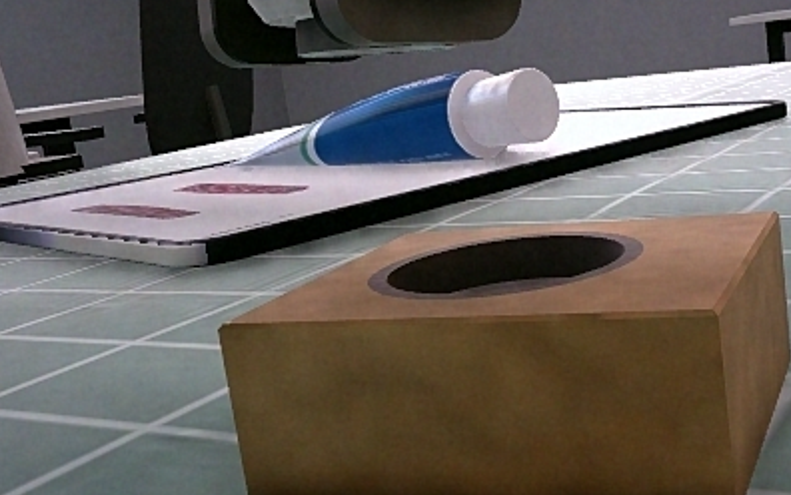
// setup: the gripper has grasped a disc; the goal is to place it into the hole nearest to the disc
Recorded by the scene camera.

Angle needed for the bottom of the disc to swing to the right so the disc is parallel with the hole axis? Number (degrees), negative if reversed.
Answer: 4
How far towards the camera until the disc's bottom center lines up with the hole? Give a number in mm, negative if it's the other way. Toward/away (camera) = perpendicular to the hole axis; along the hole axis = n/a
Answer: -7.8
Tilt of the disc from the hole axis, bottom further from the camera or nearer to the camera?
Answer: nearer
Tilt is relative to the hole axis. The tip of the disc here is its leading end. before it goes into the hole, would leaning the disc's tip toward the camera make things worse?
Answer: yes
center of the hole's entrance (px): [505, 261]
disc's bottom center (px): [377, 51]
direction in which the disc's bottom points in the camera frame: [0.06, 0.99, 0.12]
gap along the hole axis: 29.9 mm
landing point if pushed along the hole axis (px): [413, 287]
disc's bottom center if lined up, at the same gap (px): [476, 39]
